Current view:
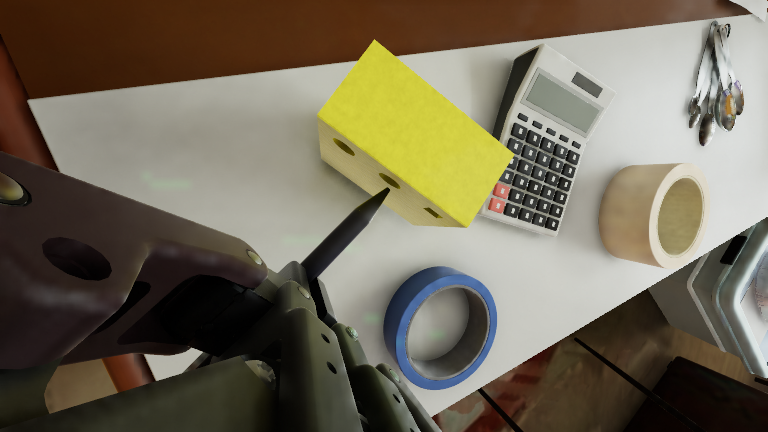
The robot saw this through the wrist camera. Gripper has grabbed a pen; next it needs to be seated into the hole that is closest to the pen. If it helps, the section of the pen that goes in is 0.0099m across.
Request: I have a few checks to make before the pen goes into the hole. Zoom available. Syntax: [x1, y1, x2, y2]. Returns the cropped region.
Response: [320, 150, 420, 250]
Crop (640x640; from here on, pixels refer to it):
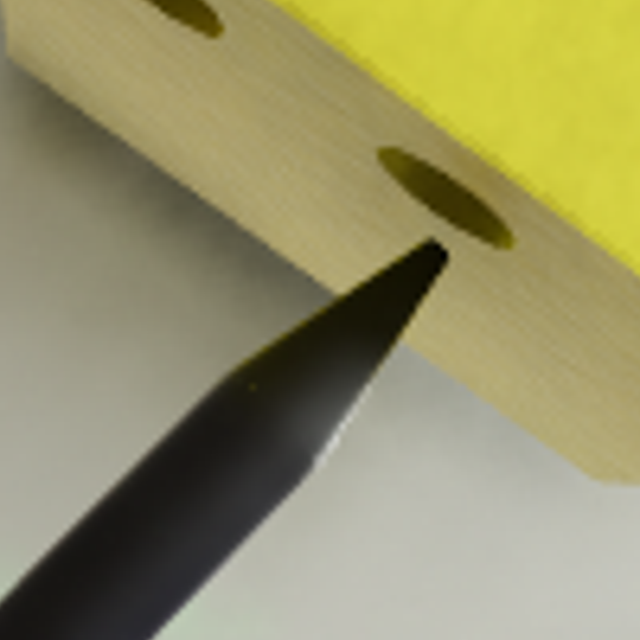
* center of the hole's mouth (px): (445, 198)
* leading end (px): (438, 249)
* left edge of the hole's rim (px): (376, 149)
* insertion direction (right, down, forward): [0.56, -0.82, 0.12]
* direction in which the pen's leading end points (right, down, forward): [0.66, -0.70, 0.27]
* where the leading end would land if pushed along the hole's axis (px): (455, 225)

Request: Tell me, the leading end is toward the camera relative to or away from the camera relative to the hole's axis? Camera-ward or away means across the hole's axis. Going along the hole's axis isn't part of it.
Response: away

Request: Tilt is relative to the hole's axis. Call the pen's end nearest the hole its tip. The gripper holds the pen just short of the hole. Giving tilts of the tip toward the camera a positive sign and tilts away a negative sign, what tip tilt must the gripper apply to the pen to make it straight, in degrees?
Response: +8°

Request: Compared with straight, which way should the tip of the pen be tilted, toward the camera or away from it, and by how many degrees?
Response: Toward the camera, 8°

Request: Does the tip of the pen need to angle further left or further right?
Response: Further left

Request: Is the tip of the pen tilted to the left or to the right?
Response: The tip is tilted to the right.
